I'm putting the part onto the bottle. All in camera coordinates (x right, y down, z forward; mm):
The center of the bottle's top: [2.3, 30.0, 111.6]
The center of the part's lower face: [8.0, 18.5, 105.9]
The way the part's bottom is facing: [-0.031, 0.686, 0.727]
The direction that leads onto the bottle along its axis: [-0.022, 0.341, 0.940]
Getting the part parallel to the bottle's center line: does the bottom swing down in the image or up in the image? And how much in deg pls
up, 23 degrees

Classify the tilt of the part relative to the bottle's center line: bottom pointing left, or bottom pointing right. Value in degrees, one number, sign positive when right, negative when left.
-1

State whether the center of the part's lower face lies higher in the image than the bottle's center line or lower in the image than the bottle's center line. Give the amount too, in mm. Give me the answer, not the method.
higher, 8.9 mm

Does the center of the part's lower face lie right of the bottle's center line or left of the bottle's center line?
right
